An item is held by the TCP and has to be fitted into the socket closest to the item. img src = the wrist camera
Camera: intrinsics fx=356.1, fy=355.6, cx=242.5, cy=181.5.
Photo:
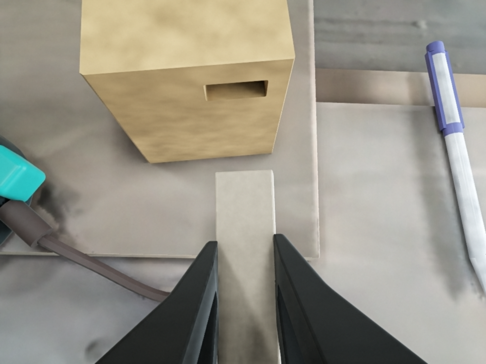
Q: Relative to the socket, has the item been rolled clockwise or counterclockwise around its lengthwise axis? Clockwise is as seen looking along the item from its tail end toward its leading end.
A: counterclockwise
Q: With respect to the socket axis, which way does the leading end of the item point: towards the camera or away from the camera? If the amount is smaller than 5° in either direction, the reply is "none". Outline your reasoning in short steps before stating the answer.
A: If it were straight, the item would be seen about 73° from end-on
It's seen about 80° from end-on
Its tail end leans 80 - 73 = 7° away from the camera, so its leading end points towards the camera
Final answer: towards
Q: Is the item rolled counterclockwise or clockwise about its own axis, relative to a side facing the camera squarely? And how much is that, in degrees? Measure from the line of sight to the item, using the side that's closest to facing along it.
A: counterclockwise, 7°
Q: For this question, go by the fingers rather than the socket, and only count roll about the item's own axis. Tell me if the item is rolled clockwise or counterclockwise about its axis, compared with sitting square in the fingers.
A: counterclockwise
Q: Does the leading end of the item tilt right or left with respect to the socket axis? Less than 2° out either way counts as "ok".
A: right
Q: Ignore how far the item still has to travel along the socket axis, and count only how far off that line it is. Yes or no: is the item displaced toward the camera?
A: No
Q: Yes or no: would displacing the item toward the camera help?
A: Yes
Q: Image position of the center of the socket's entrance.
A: (236, 91)
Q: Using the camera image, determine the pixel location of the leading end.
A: (244, 172)
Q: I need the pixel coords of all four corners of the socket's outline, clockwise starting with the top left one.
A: (203, 85), (268, 80), (266, 96), (206, 101)
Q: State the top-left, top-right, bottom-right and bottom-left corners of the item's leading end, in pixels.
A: (214, 171), (272, 169), (273, 173), (219, 176)
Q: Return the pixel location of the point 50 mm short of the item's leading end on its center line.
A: (249, 337)
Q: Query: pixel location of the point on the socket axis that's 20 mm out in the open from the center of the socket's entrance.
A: (241, 149)
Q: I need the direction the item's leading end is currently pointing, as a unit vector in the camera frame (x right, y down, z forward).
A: [-0.03, -0.99, 0.16]
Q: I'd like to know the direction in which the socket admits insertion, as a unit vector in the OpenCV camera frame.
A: [-0.09, -0.96, 0.27]
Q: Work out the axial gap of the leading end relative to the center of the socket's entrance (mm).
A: 25.5 mm
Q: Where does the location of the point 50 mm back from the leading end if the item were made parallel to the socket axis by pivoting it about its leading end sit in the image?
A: (261, 341)
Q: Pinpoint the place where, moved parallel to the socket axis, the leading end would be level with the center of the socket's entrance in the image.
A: (237, 101)
